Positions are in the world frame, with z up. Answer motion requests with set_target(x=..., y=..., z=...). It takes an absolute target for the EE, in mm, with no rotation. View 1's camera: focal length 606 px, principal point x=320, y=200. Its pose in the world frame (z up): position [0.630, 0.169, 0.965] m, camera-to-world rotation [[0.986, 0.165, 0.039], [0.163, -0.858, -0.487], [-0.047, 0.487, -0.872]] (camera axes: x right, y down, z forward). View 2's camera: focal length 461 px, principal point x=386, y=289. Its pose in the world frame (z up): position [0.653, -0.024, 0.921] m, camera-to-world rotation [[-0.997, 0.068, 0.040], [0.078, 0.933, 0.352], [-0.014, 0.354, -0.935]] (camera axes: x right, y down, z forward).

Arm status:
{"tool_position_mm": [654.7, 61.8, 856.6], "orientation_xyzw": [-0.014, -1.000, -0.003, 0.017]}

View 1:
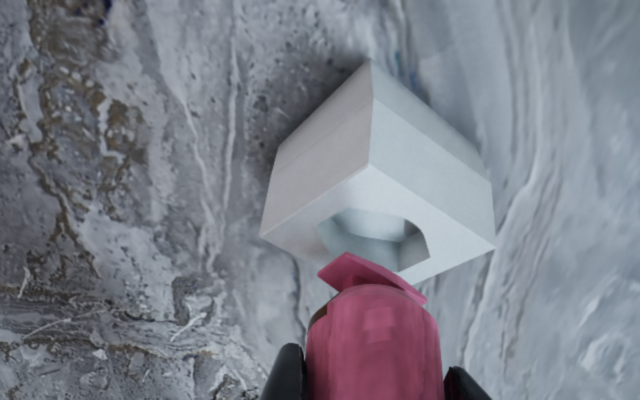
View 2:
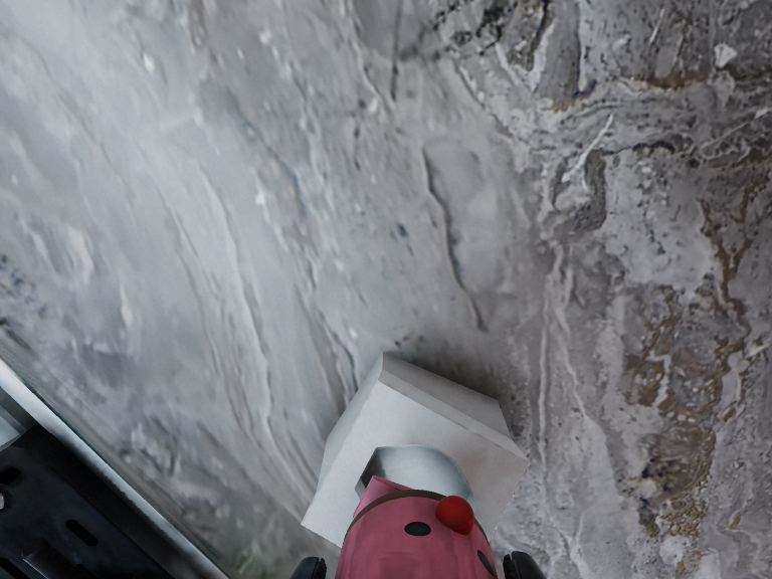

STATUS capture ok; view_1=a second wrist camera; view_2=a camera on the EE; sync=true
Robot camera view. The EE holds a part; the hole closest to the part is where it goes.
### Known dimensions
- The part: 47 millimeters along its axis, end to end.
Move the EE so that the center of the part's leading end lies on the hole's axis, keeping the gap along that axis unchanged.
set_target(x=654.2, y=61.6, z=856.5)
